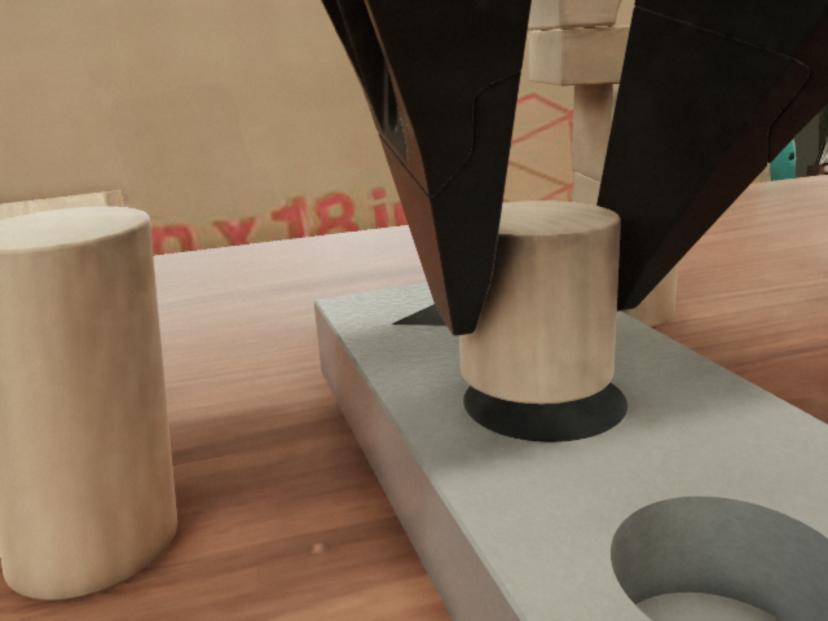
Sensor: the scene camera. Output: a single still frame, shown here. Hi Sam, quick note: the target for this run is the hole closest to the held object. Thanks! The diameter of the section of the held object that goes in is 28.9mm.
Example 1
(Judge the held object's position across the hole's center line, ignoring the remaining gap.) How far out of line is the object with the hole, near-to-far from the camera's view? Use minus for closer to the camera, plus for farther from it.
+2 mm

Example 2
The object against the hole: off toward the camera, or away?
away

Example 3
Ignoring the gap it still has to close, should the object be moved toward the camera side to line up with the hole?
Yes

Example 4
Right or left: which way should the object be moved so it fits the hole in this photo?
right

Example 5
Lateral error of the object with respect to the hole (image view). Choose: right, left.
Left

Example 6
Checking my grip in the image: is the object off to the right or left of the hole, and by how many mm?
Left, 2 mm
